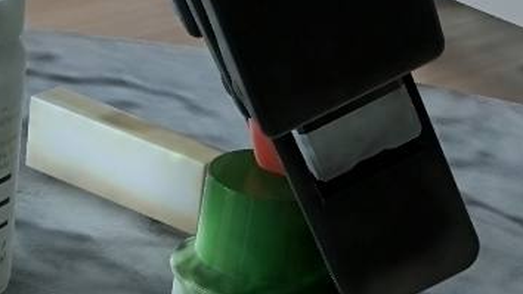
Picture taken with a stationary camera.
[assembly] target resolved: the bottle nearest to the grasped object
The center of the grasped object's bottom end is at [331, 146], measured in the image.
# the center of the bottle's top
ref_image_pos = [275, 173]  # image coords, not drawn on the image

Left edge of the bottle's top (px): [207, 165]
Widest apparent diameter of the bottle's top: 136 px
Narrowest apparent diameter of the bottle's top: 51 px
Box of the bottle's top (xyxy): [207, 148, 342, 200]
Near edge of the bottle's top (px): [271, 200]
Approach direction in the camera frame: [-0.11, 0.92, 0.36]
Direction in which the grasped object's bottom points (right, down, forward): [0.14, 0.91, 0.39]
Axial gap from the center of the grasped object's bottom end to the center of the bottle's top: 4 mm
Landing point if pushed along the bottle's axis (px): [328, 170]
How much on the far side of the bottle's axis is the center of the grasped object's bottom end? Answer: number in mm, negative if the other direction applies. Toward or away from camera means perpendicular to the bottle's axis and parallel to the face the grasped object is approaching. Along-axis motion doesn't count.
4
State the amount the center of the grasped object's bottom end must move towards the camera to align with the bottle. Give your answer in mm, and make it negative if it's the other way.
4
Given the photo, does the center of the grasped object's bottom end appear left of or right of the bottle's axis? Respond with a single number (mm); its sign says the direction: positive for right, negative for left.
8
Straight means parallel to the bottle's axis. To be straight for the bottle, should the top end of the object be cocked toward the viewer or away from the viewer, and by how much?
Away from the viewer, 2°
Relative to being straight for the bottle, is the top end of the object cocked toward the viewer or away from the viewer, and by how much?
Toward the viewer, 2°
